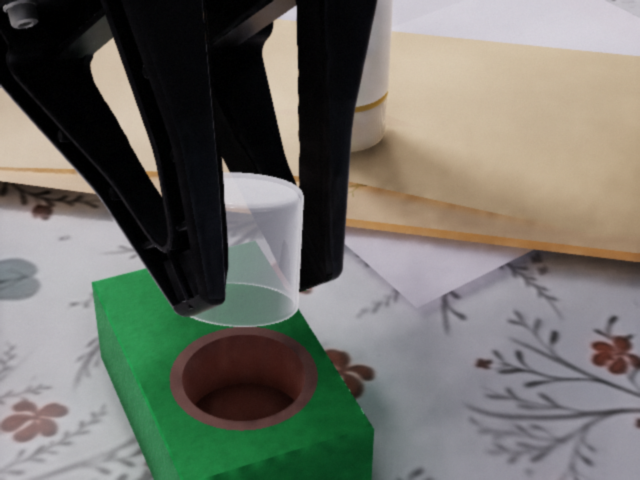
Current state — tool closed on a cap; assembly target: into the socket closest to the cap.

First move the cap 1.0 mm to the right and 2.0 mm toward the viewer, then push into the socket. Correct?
No. Swing the cap's top 5° to the left and 20° toward the viewer, pivoting on its leading end. Then make that move, and guide it straight in.
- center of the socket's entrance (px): [243, 376]
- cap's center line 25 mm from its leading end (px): [242, 189]
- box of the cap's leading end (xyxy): [174, 282, 297, 327]
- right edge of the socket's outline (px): [305, 373]
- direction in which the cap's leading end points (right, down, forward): [-0.07, 0.95, 0.31]
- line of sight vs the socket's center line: 46°
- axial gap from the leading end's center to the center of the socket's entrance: 19.3 mm
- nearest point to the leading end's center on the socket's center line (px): [241, 309]
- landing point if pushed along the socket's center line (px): [238, 370]
